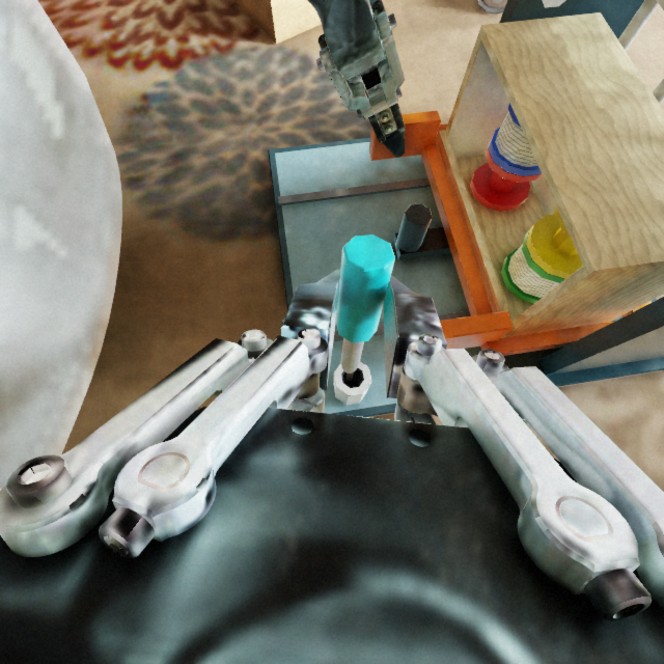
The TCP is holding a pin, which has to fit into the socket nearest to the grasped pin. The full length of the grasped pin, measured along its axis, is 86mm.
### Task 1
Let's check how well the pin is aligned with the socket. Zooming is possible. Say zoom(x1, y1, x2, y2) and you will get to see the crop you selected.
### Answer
zoom(280, 300, 390, 410)
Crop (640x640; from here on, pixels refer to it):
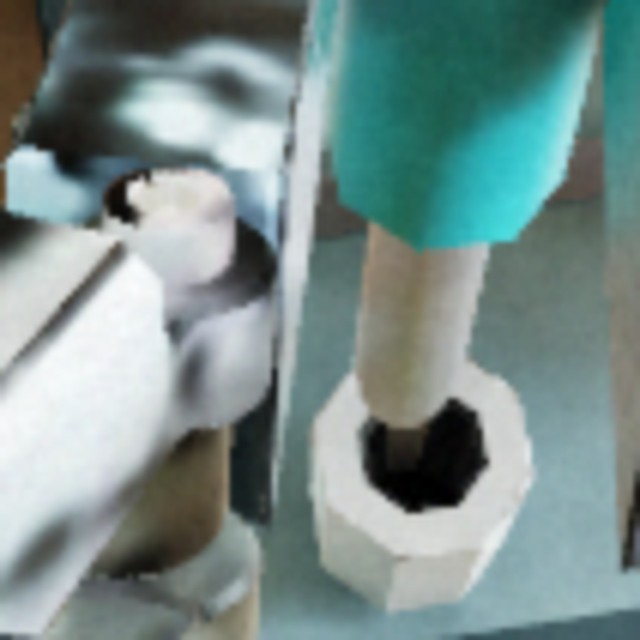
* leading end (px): (400, 404)
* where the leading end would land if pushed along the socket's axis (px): (389, 469)
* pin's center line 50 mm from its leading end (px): (455, 81)
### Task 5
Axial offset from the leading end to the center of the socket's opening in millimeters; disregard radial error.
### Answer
Hard to tell from nearly end-on: about 11 to 34 mm. A side view would settle it.
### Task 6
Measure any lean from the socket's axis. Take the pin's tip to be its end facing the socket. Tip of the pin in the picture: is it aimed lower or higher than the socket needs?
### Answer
lower
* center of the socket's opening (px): (422, 448)
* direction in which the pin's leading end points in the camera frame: [-0.04, 0.55, 0.83]
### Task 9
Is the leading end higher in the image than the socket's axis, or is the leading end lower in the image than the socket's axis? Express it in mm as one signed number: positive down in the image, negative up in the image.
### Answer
2.2
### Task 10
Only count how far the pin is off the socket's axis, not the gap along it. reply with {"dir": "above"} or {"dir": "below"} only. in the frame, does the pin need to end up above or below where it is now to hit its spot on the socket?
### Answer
{"dir": "above"}
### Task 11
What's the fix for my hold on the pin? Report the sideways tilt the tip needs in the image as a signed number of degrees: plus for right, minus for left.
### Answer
2°
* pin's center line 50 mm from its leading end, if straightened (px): (430, 227)
